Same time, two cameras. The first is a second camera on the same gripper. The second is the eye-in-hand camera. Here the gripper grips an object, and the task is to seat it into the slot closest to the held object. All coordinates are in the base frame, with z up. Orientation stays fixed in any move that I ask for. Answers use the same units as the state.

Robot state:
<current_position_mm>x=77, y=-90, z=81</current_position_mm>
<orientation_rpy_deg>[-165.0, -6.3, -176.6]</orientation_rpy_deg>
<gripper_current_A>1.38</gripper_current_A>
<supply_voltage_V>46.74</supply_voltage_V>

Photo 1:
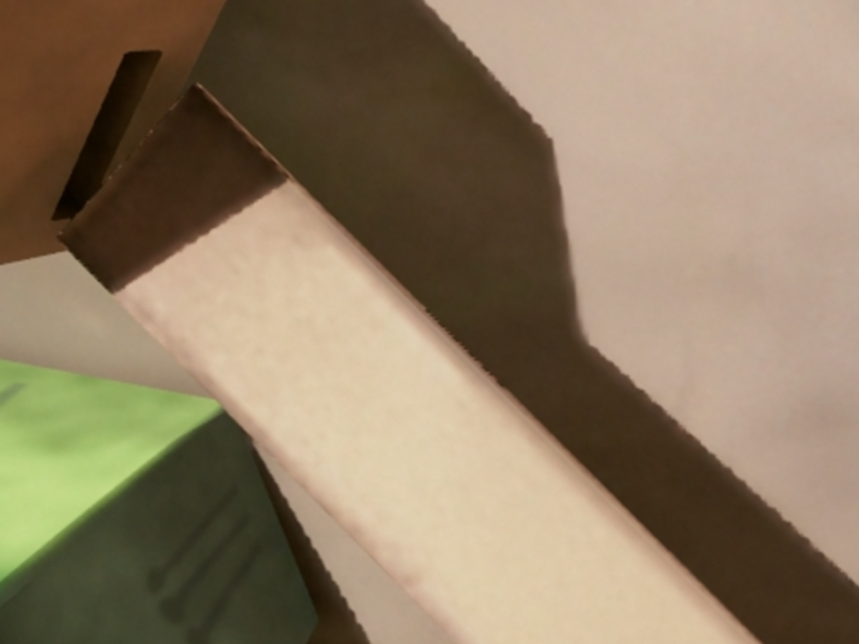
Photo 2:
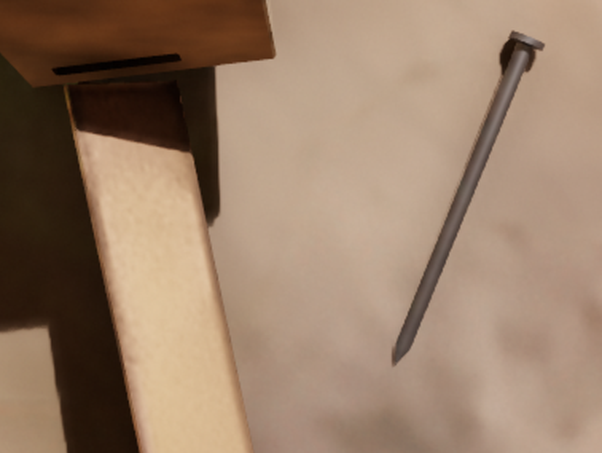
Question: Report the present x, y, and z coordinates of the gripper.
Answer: x=77, y=-90, z=81
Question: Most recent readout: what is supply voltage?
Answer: 46.74 V
